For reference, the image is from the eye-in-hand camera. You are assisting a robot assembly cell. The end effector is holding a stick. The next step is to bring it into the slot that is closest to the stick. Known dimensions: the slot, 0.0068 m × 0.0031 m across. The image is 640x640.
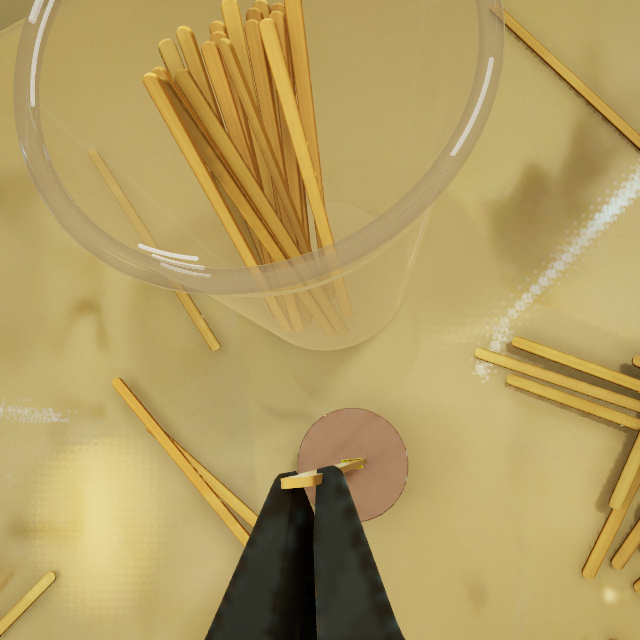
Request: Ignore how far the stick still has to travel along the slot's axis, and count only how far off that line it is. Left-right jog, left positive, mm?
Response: 3 mm
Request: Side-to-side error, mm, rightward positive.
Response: 3 mm
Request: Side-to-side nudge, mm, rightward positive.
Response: -3 mm
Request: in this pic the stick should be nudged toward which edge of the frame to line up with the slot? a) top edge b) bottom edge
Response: b
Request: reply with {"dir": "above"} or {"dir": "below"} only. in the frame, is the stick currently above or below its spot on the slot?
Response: {"dir": "above"}
